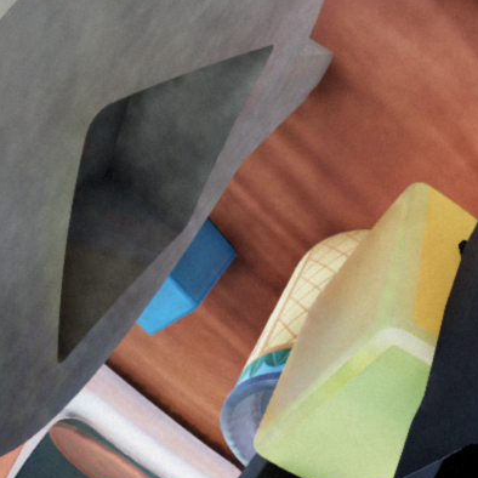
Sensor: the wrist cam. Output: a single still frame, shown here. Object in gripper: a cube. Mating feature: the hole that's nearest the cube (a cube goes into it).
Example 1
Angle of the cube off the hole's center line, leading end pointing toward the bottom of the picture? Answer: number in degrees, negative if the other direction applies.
0
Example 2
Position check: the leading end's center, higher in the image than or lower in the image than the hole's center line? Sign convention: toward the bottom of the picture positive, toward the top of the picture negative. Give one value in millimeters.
0.0
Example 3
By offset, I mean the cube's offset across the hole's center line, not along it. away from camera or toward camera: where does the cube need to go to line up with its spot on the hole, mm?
toward camera, 2.1 mm
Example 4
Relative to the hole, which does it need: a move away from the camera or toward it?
toward
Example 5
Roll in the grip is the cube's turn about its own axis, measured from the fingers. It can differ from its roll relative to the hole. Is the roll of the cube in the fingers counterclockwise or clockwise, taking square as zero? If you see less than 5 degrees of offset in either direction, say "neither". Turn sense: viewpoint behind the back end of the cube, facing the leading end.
neither
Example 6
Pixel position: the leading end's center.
(332, 308)
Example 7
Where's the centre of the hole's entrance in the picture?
(159, 194)
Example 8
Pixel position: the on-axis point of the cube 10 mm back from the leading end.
(399, 350)
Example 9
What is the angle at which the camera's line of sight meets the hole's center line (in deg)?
73 degrees
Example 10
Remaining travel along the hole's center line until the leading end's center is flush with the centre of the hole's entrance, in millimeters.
24.2 mm
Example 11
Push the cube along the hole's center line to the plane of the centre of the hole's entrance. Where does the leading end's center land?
(163, 198)
